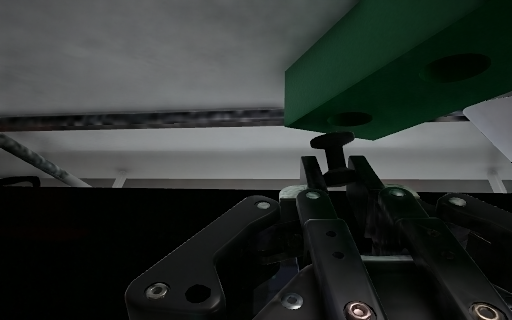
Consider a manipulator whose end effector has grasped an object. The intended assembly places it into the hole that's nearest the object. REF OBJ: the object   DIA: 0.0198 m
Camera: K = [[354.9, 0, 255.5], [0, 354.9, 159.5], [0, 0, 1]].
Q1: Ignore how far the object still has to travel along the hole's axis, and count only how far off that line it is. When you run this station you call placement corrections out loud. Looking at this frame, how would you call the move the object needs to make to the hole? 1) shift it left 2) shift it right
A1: 2
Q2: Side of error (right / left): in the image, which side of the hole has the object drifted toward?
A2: Left
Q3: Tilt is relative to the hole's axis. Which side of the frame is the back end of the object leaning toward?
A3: Right
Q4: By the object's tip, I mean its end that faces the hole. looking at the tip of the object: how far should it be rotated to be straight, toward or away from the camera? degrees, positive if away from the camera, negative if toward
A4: +5°
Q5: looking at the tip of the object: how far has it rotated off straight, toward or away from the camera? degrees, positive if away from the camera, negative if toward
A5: -5°
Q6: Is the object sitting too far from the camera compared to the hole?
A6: No
